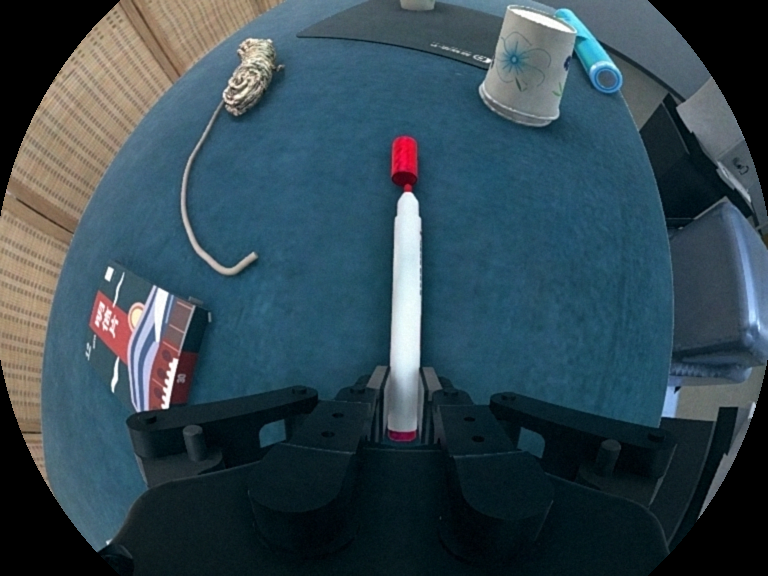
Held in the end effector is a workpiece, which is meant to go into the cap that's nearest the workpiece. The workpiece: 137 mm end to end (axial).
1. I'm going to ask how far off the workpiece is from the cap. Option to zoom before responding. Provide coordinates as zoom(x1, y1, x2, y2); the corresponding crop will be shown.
zoom(370, 140, 470, 240)
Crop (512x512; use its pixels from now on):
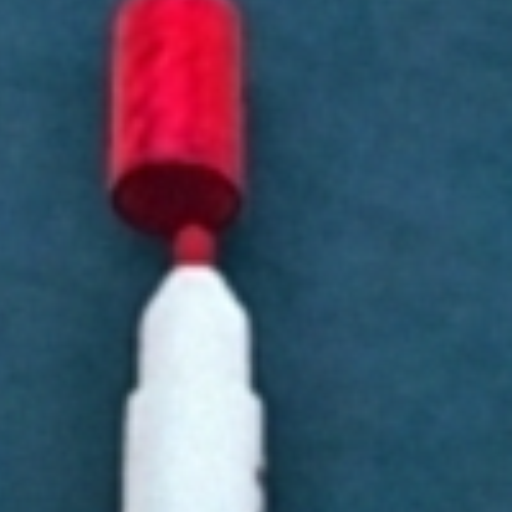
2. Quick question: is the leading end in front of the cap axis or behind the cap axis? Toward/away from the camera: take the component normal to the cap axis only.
In front
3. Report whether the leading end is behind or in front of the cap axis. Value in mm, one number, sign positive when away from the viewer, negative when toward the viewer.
-1.6
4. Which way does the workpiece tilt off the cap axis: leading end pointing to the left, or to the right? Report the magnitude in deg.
0°
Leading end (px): (194, 231)
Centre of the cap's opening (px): (176, 202)
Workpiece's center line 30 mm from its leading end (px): (193, 457)
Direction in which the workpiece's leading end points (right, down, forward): [0.04, -0.96, 0.27]
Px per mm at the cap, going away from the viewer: 5.1
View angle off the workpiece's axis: 53°
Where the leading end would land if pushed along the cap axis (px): (194, 194)
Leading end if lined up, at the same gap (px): (175, 239)
